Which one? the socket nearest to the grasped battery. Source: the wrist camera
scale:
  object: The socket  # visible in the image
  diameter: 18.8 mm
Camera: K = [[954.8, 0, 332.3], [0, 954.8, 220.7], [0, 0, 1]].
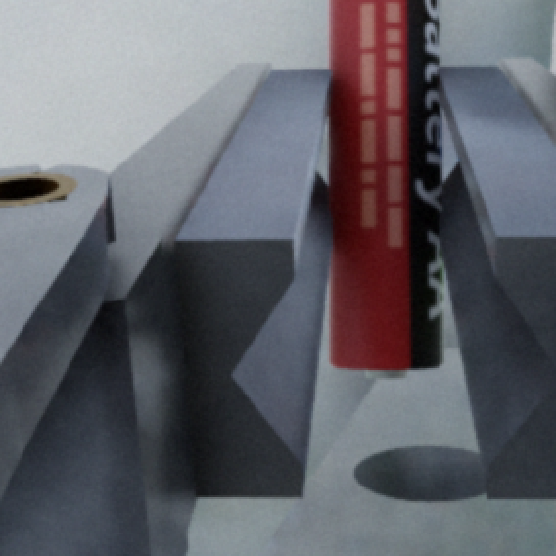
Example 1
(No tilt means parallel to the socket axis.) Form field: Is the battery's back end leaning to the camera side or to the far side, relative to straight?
The back end leans 12° to the far side.
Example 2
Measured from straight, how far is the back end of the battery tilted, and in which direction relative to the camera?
12°, away from the camera
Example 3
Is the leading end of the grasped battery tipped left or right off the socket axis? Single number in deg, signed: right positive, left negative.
0
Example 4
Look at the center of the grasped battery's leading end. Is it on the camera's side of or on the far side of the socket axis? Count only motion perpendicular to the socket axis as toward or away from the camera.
camera's side
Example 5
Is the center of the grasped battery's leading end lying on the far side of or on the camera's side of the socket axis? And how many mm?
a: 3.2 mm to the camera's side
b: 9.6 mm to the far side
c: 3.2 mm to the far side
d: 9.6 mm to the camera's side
a
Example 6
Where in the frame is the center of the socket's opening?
[429, 471]
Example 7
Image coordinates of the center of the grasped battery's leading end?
[386, 377]
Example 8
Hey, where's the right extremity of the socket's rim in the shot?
[505, 471]
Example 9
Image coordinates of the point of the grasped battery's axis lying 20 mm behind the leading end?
[385, 212]
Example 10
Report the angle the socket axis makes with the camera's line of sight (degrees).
69
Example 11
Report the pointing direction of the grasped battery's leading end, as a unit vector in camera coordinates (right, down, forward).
[0.00, 1.00, -0.09]
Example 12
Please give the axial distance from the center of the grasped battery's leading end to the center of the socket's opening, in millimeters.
13.1
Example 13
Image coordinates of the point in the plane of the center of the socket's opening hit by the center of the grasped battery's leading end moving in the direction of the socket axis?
[388, 481]
